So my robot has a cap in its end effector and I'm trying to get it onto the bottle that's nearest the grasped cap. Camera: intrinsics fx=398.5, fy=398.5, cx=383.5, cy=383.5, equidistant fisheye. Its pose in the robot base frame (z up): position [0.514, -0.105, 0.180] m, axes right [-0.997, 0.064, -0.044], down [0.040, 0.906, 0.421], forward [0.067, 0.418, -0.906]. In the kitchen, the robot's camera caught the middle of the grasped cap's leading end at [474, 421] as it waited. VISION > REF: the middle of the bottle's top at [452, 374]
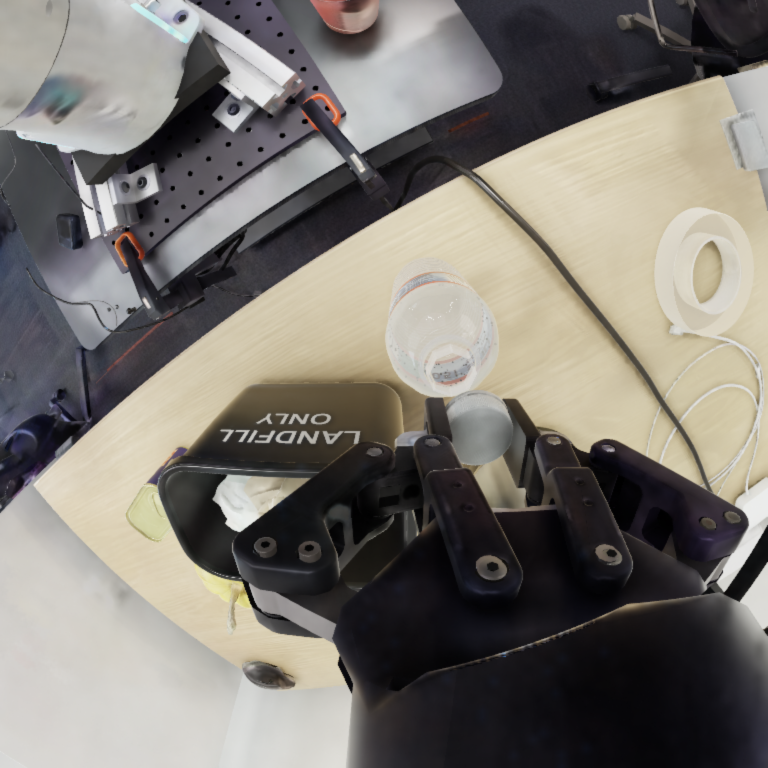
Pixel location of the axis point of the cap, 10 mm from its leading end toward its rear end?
[478, 434]
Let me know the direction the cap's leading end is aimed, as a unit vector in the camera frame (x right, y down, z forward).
[0.04, -0.42, 0.91]
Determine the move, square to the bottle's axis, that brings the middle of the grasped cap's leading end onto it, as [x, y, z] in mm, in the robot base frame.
[6.3, -9.0, 0.0]
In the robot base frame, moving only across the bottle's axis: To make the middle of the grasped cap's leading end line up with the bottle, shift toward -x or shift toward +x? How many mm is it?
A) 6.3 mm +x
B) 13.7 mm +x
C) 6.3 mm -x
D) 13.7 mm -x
A
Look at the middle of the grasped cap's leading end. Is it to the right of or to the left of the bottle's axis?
right
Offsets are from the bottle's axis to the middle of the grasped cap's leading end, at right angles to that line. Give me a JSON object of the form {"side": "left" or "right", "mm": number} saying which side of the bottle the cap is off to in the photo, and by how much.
{"side": "right", "mm": 3.6}
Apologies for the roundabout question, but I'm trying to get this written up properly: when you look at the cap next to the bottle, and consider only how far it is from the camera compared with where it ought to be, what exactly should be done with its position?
Move it closer to the camera
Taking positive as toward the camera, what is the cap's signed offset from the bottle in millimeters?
-10.4 mm
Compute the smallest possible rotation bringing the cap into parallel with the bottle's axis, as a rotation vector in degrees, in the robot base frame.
[0, 0, 0]
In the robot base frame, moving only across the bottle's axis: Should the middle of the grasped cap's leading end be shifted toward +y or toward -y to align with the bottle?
-y
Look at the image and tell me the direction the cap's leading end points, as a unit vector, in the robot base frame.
[0.01, 0.01, -1.00]
